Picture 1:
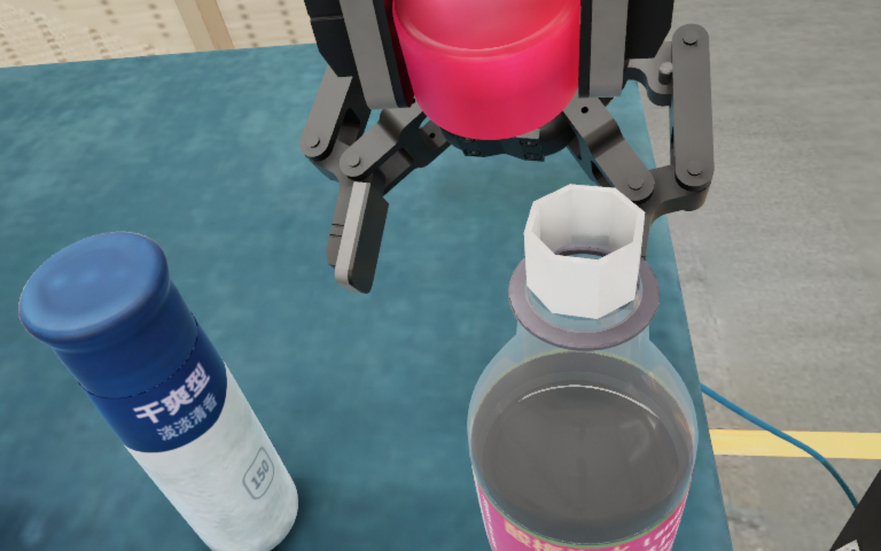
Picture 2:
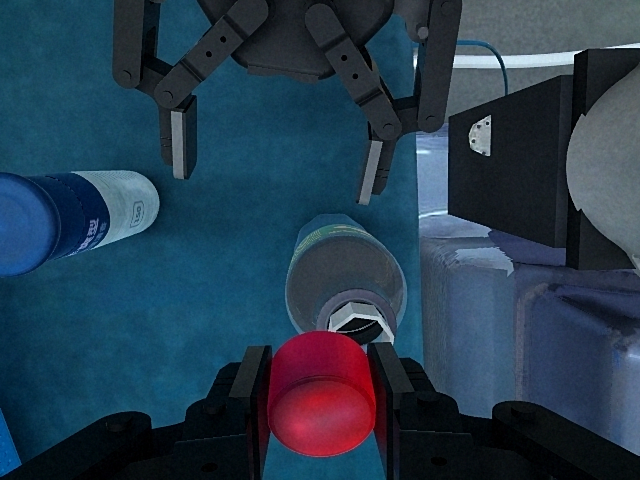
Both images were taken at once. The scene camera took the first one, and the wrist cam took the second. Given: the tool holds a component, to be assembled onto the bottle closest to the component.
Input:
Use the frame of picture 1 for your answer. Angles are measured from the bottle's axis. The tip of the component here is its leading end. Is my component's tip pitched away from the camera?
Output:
Yes.
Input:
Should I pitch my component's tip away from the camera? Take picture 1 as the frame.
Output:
No.
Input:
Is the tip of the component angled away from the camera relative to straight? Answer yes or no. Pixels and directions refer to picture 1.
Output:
yes
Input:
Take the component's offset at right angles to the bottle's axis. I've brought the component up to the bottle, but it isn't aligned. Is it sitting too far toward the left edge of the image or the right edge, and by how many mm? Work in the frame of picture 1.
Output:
The left edge, 16 mm
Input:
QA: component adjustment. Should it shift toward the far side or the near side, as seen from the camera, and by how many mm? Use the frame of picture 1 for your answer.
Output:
Near side, 4 mm
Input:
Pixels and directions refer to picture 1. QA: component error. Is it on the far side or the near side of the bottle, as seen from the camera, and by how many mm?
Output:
Far side, 4 mm
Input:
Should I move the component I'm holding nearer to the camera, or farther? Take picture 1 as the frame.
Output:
I should move it nearer.
